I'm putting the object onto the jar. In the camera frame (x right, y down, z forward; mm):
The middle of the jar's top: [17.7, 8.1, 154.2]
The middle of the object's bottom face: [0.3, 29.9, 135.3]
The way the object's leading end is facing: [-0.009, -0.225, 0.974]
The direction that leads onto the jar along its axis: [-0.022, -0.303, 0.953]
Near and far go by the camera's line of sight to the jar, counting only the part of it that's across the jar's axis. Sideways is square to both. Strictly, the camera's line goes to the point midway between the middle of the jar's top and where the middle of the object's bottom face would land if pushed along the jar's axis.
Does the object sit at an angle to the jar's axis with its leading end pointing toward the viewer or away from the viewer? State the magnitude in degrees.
Away, 4.7 degrees

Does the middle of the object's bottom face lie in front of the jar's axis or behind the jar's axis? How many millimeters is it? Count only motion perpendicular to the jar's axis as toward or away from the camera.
Behind, 11.5 mm

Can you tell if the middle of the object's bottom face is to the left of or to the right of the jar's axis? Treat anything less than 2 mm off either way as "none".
Left
